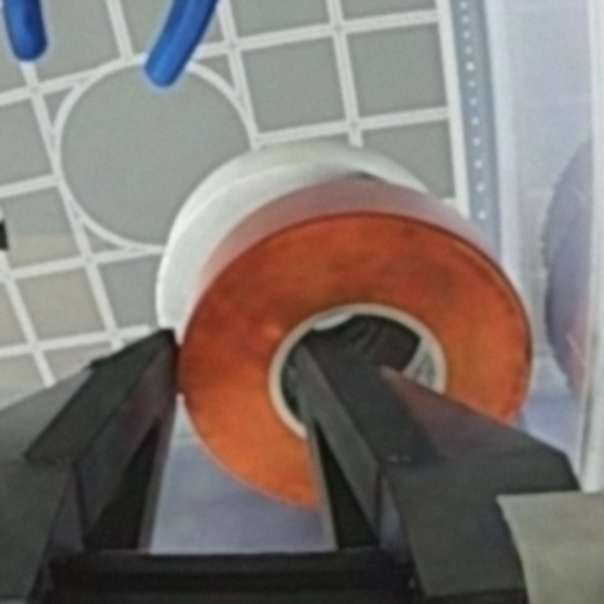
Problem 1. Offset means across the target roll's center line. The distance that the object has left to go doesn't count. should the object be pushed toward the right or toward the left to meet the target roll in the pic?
toward the left
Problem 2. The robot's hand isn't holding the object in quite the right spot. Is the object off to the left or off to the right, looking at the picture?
It's off to the right.
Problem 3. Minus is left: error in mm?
9 mm
